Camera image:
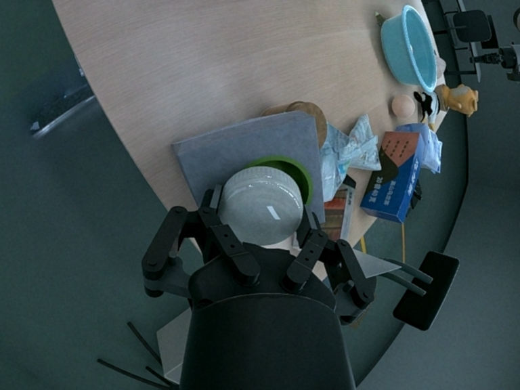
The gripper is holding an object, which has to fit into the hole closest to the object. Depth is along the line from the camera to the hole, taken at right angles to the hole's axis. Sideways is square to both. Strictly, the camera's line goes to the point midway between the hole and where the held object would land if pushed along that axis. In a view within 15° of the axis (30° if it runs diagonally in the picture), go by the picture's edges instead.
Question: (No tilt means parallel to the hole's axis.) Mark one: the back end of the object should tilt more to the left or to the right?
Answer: right

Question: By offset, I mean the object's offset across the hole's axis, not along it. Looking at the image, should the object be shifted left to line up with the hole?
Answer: No

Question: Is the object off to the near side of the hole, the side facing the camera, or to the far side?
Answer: near
